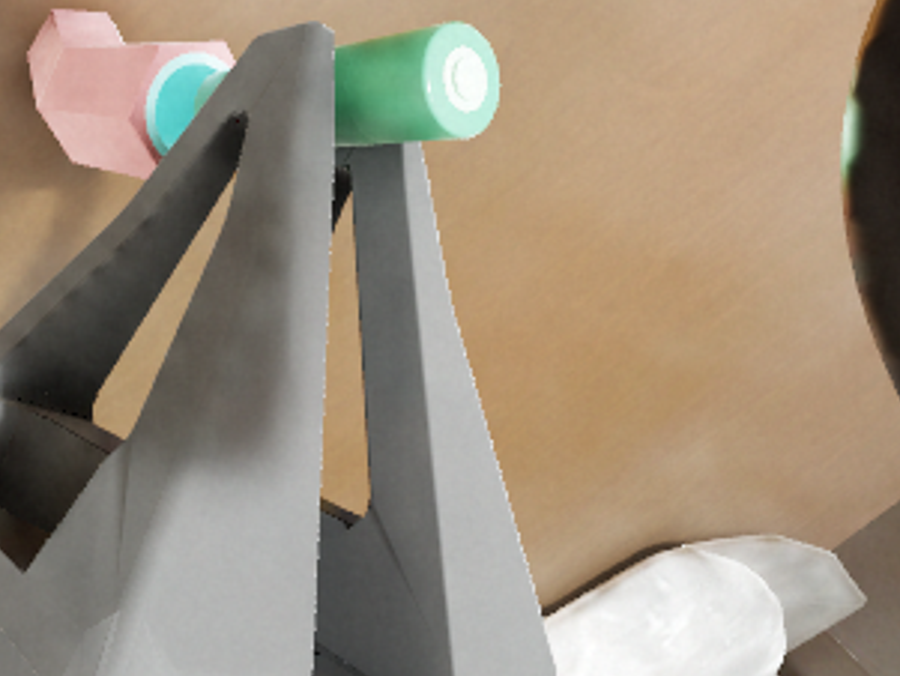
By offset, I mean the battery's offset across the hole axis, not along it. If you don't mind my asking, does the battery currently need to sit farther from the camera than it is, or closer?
closer

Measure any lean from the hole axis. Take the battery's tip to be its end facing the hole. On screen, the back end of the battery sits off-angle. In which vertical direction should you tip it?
Down
